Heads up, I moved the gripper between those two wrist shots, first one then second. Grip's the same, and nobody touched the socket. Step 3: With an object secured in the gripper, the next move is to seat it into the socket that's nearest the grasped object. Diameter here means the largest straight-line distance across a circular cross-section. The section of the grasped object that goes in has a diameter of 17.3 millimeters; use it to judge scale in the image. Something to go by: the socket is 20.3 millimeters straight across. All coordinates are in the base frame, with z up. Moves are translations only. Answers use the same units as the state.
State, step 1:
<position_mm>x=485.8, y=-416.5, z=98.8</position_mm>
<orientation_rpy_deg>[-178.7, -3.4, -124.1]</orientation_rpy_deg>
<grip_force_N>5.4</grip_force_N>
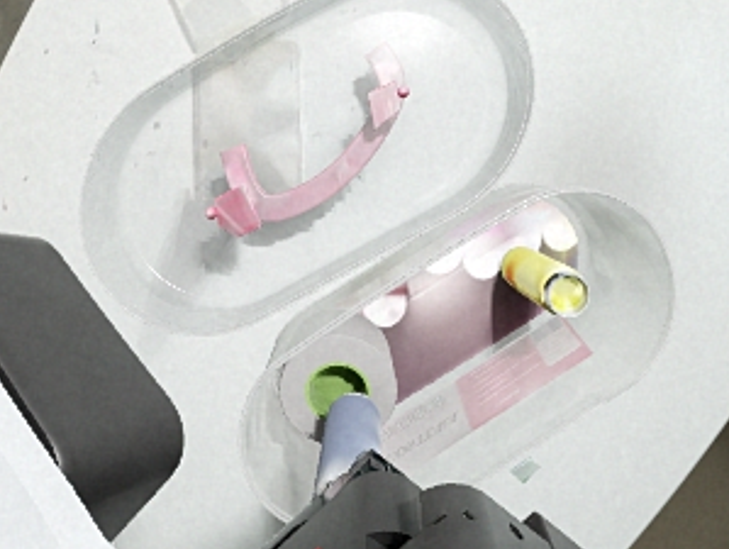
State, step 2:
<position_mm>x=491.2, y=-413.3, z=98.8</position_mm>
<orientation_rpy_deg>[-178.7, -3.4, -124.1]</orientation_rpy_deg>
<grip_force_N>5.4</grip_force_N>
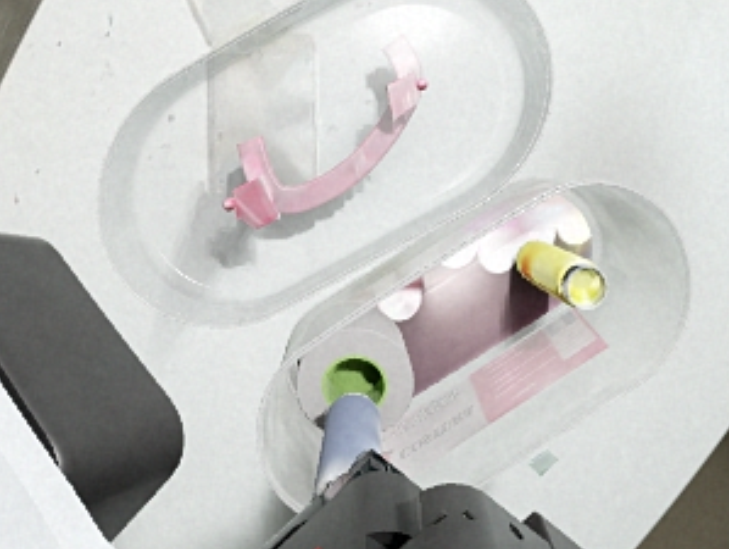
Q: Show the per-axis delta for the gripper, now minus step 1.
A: x=5.4, y=3.2, z=0.0
